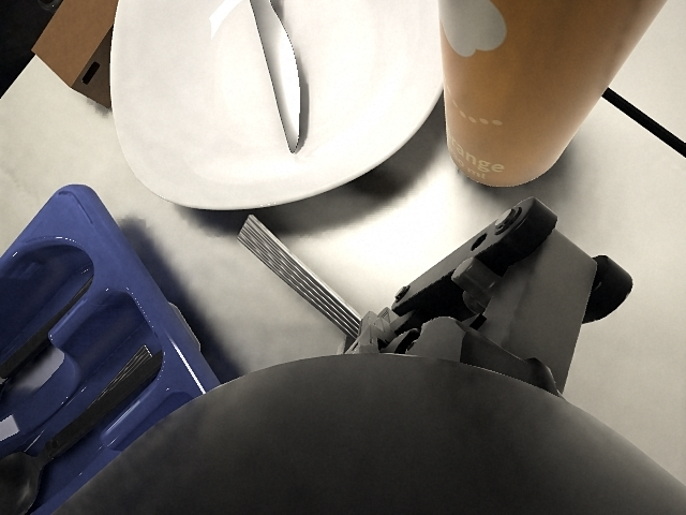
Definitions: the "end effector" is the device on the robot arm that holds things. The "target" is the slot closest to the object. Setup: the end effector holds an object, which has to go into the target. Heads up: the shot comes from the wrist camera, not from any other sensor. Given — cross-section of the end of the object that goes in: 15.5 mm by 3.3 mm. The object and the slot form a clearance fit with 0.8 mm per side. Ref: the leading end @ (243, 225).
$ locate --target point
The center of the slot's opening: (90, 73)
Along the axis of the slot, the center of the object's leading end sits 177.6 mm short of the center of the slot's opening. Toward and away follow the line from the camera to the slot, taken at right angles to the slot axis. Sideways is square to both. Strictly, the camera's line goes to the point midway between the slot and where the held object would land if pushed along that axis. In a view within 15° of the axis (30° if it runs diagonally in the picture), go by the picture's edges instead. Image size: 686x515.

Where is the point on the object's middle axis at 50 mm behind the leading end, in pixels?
(306, 284)
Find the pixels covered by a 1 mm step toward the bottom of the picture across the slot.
1.4
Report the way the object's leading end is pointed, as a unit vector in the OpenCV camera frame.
[-0.71, -0.60, 0.36]
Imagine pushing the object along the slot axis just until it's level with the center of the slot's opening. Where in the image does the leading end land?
(77, 70)
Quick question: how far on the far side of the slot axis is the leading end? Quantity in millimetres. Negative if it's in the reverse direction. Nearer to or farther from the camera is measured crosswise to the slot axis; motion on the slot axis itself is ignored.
-7
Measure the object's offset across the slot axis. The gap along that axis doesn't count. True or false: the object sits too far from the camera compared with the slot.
False
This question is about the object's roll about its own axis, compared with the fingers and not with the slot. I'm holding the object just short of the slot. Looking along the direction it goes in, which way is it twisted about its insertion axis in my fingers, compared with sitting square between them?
Counterclockwise
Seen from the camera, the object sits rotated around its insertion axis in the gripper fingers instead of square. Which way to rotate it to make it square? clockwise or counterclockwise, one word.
clockwise
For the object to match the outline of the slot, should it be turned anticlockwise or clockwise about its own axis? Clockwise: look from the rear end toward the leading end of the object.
Clockwise
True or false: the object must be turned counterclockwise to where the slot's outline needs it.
False
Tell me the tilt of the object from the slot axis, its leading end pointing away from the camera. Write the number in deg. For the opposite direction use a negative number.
+3
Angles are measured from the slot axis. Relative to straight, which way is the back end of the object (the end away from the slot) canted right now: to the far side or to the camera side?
Camera side
